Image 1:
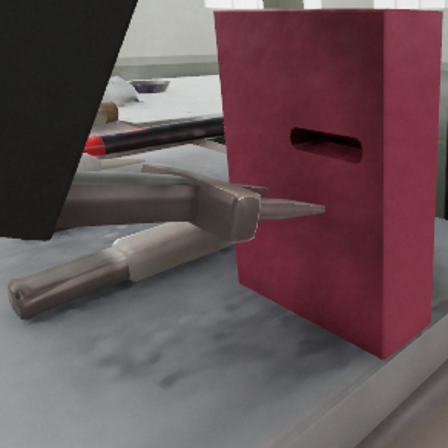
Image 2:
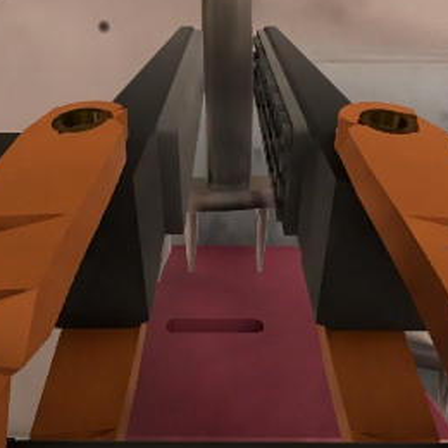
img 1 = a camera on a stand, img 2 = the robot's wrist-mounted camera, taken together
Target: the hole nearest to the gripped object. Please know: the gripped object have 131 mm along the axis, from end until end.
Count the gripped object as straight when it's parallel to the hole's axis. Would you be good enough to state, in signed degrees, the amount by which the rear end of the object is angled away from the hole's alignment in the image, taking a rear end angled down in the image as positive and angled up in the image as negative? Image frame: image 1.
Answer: -14°

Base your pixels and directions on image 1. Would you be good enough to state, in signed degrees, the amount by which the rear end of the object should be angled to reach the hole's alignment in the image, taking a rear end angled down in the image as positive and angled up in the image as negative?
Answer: +14°

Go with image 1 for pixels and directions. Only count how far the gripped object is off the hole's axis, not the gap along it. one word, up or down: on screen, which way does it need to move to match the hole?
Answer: up

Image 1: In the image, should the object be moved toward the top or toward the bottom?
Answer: Top

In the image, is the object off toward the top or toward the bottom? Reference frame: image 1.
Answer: Bottom

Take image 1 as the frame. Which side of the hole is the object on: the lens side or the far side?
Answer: the far side

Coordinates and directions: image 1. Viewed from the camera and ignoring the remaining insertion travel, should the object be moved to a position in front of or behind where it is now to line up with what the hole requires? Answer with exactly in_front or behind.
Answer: in_front

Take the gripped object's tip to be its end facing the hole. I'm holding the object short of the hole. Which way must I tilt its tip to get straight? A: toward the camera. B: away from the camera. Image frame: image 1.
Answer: A

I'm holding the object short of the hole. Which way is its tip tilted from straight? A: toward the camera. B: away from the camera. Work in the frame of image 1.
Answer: B
